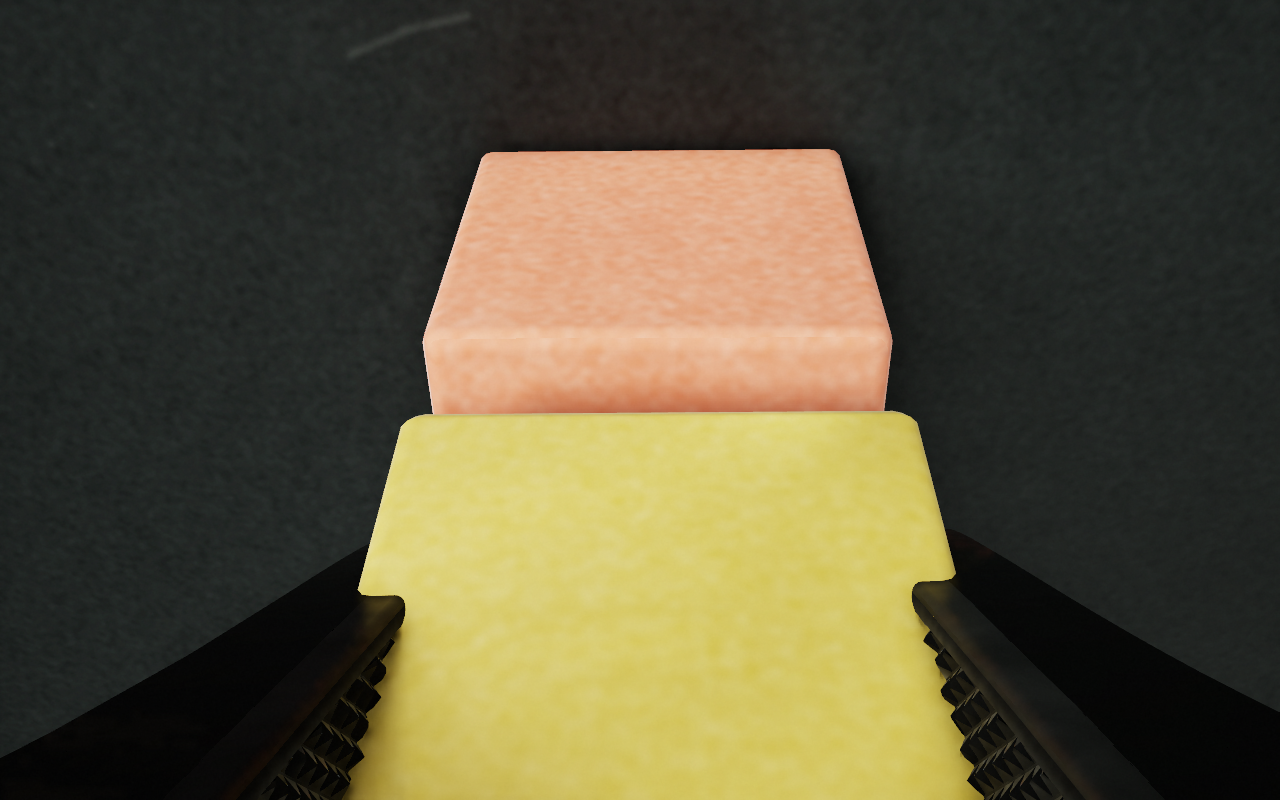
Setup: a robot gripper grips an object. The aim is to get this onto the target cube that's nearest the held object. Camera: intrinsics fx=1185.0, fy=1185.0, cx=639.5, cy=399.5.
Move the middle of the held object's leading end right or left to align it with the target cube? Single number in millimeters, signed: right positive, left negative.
0
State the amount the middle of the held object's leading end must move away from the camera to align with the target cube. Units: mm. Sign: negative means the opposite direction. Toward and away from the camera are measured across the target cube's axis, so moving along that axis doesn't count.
0
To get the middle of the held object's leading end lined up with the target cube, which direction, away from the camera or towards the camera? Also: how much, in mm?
0 mm
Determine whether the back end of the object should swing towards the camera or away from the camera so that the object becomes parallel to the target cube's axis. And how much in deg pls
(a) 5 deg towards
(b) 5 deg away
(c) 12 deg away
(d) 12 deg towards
a
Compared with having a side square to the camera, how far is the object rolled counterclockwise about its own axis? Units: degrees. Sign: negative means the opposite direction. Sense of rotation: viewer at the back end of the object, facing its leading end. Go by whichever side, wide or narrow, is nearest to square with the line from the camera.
1
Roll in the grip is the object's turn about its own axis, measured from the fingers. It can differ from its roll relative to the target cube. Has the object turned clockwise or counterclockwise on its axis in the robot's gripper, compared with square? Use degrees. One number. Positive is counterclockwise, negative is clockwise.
-1
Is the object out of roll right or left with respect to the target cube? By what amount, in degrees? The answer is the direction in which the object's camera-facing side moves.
0 deg
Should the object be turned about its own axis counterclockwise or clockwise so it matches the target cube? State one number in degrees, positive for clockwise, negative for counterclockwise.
0
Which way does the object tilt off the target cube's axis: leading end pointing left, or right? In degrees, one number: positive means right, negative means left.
-1
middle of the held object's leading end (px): [660, 580]
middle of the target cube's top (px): [656, 520]
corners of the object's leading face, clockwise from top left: [400, 406], [917, 402], [866, 718], [461, 718]
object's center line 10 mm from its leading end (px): [660, 688]
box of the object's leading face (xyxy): [400, 402, 917, 718]
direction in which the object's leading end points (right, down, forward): [0.02, -0.63, 0.78]
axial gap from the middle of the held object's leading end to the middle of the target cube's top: 7 mm
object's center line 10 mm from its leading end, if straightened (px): [658, 680]
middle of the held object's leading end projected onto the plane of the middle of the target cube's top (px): [662, 523]
